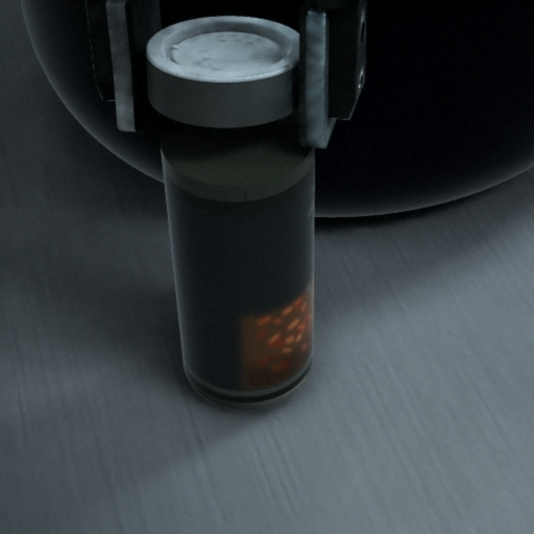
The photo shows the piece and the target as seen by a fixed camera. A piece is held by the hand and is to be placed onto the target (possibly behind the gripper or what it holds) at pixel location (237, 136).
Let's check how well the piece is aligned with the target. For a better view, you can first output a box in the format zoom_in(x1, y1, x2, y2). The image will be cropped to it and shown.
zoom_in(70, 20, 350, 300)
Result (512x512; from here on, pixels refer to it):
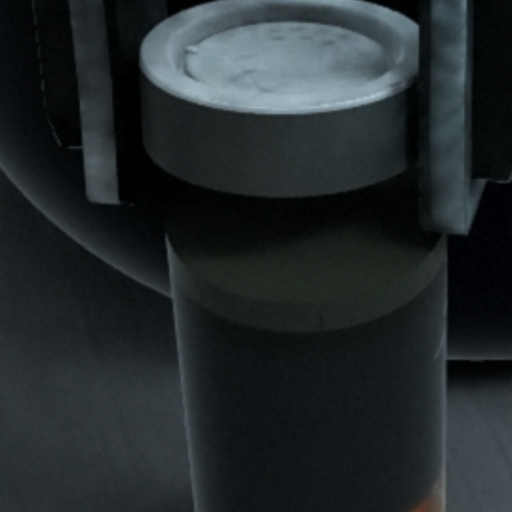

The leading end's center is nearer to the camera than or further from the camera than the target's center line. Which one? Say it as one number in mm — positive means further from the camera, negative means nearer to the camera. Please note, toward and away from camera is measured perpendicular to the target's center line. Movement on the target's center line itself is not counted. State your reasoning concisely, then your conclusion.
Leading end at x=287, y=132, target at x=305, y=212
Gap along the axis ≈ 11.2 mm
Pushed straight on, it lands at x=291, y=196
Its miss has a component of 16.6 px further from the camera
Scale that way ≈ 4.19 px/mm
Offset = 16.6 / 4.19 = 4.0 mm
Final answer: 4.0

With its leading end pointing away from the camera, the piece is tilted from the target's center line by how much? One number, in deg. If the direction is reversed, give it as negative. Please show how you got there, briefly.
If it were straight, the piece would be seen about 55° from end-on
It's seen about 65° from end-on
Its back end leans 65 - 55 = 10° further from the camera, so its leading end points nearer to the camera
Final answer: -10

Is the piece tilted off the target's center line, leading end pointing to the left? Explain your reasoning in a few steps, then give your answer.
Leading end at x=287, y=132
10 mm back along its center line: x=285, y=66
If it were straight, that would be at x=282, y=72
The difference has a component of 3.2 px to the right
At about 7.24 px/mm, that's 3.2 / 7.24 = 0.4 mm
Its back end leans asin(0.4 / 10) = 2° that way, so its leading end points to the left
Final answer: yes
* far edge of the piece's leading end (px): x=282, y=75
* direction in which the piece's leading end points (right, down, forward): [0.00, 0.84, 0.55]
